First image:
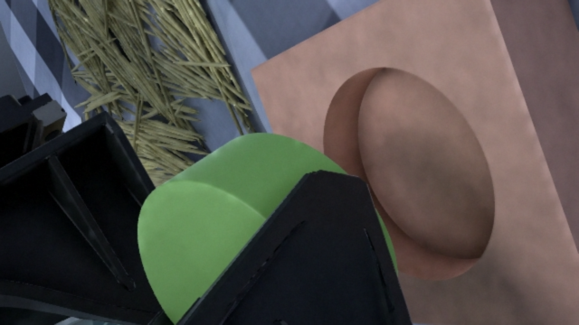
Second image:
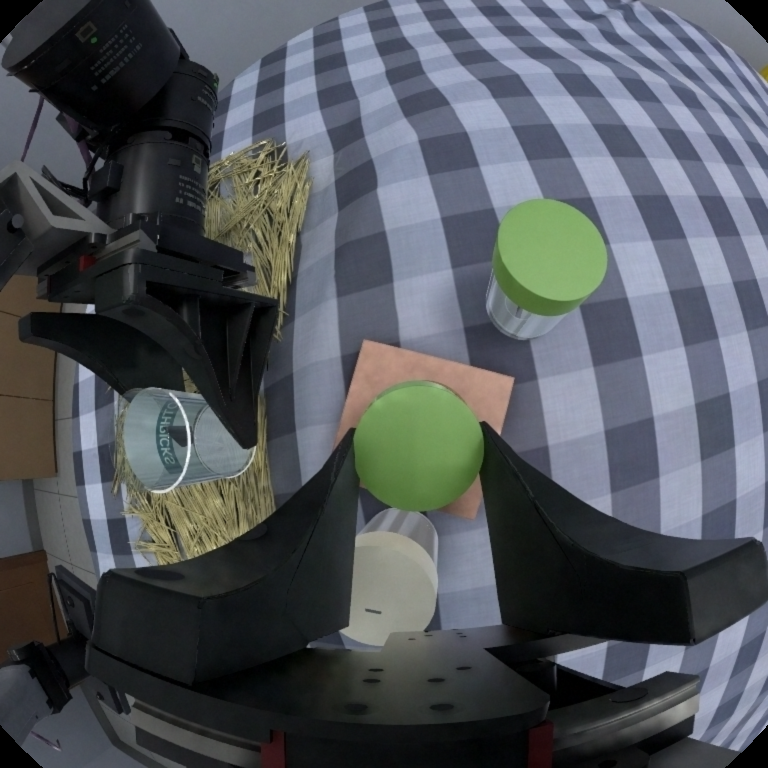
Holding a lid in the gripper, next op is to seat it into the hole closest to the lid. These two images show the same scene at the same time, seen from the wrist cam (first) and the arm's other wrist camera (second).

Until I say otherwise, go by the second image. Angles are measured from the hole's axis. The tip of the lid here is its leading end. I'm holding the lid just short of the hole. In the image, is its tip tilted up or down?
Up
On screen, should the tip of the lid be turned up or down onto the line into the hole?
down
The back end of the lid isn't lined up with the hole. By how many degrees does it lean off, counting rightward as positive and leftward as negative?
+7°
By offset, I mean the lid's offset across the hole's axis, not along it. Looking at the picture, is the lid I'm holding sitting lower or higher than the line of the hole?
lower
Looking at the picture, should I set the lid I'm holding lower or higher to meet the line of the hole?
higher
